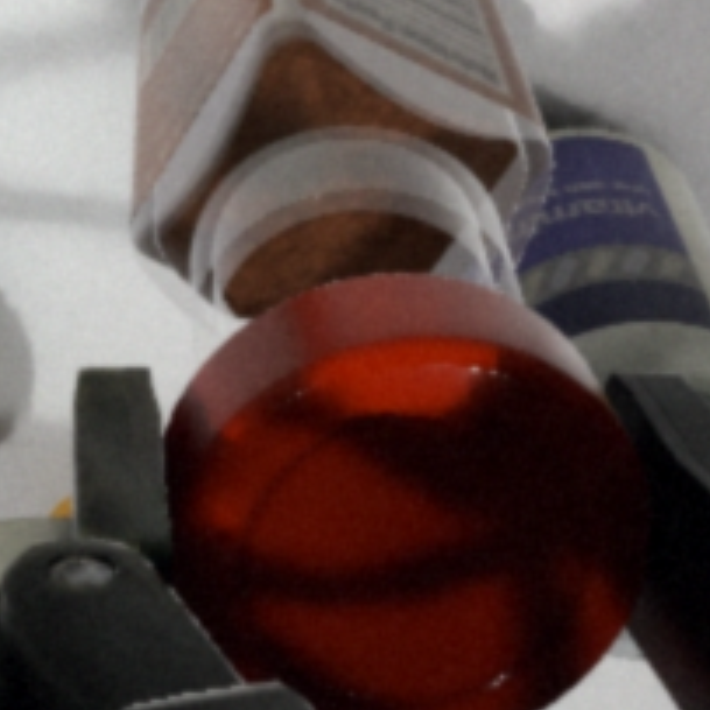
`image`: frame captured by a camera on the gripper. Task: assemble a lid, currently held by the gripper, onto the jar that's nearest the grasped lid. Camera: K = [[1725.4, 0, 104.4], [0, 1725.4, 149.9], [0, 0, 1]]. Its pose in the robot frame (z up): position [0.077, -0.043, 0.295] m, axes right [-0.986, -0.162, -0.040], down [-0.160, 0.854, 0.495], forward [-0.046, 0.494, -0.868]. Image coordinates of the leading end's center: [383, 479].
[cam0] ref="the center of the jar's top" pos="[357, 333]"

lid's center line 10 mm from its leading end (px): [404, 539]
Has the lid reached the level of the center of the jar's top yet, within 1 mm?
no
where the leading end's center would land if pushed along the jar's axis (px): [353, 282]
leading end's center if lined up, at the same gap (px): [386, 535]
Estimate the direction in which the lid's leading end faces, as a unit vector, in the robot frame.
[0.05, 0.16, -0.99]
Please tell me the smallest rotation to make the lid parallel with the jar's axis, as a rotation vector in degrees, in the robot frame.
[-9, 3, 0]
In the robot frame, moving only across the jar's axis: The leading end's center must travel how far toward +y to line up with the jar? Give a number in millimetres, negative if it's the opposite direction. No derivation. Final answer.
7
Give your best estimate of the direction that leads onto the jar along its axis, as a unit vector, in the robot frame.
[0.00, 0.00, -1.00]
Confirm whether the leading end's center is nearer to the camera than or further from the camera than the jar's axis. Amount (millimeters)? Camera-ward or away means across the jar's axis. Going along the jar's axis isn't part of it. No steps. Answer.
nearer, 7 mm
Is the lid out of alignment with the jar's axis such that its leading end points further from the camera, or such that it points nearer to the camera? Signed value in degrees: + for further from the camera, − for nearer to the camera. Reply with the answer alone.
8
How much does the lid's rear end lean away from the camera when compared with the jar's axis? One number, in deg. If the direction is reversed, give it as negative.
-8
